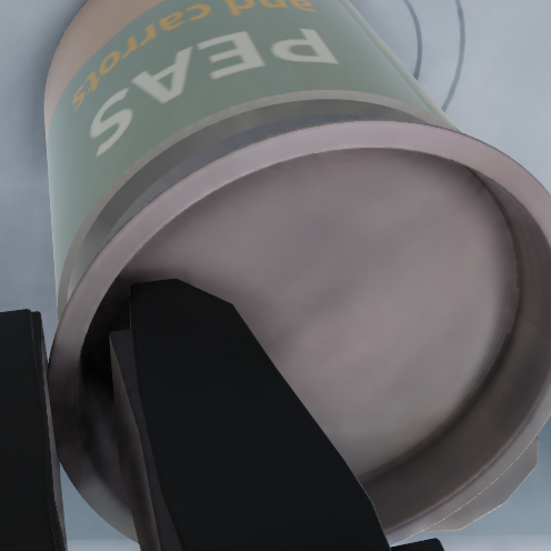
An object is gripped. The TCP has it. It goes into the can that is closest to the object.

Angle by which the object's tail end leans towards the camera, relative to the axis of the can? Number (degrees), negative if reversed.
7

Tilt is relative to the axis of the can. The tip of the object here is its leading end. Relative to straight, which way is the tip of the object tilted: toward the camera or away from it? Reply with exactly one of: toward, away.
away

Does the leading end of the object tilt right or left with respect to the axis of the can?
Left

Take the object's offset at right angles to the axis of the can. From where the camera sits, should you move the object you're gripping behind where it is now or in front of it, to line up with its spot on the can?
Behind

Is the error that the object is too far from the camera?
No
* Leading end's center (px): (305, 327)
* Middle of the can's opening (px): (289, 294)
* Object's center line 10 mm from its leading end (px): (329, 376)
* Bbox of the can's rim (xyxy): [68, 98, 496, 444]
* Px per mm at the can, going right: 7.3
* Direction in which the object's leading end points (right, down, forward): [-0.22, -0.46, 0.86]
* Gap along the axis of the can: 7.6 mm
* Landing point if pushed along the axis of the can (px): (290, 289)
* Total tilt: 7°
